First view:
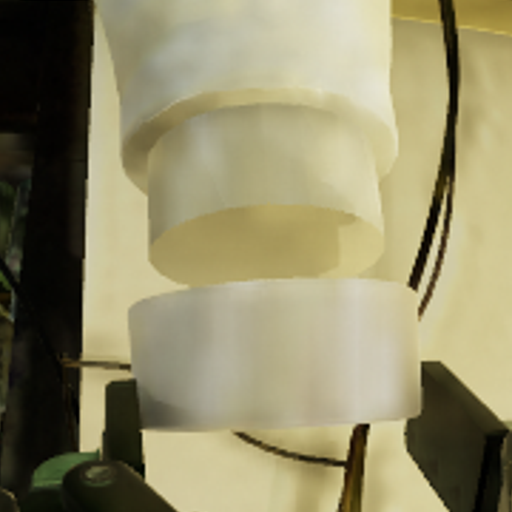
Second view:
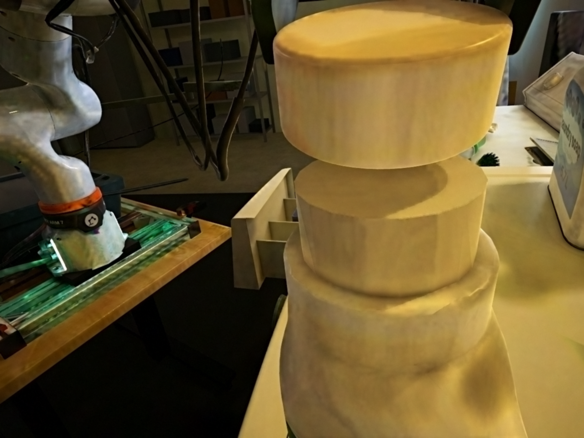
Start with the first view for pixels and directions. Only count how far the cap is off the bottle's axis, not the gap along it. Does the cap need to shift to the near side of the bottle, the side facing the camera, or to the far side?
far
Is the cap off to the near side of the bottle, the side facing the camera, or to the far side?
near
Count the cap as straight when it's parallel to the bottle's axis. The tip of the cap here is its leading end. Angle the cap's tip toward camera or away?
away
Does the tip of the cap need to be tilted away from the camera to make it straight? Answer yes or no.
yes
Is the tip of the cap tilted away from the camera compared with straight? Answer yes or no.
no
